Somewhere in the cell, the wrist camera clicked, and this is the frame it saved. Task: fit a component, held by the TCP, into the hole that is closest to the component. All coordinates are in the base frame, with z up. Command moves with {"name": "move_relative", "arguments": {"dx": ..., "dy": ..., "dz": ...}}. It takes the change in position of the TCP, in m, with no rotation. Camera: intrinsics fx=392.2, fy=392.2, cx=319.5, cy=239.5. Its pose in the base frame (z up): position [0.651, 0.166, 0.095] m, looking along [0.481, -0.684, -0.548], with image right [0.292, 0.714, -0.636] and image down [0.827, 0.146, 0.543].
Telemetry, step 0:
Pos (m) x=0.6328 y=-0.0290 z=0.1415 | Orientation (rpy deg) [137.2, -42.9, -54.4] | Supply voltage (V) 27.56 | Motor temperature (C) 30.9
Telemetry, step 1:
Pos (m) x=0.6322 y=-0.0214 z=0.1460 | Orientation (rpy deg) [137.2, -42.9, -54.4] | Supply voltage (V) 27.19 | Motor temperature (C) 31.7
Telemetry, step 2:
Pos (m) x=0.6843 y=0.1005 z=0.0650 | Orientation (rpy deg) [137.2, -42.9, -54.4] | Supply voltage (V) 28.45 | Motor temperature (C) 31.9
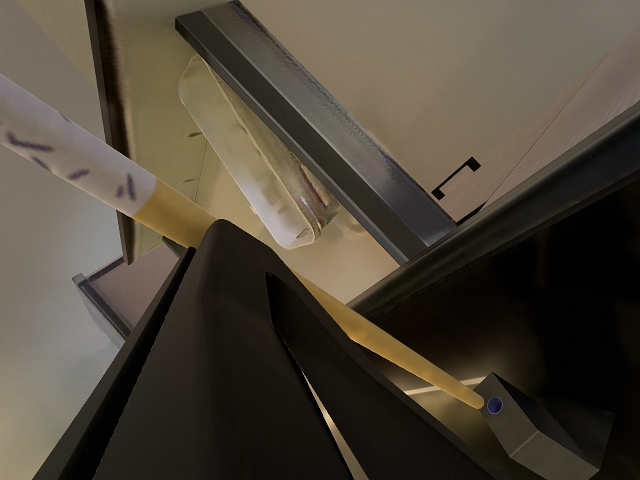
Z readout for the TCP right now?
0.0650 m
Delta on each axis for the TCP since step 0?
x=0.0515 y=0.1295 z=-0.0765
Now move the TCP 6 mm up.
{"name": "move_relative", "arguments": {"dx": 0.0000, "dy": 0.0000, "dz": 0.0060}}
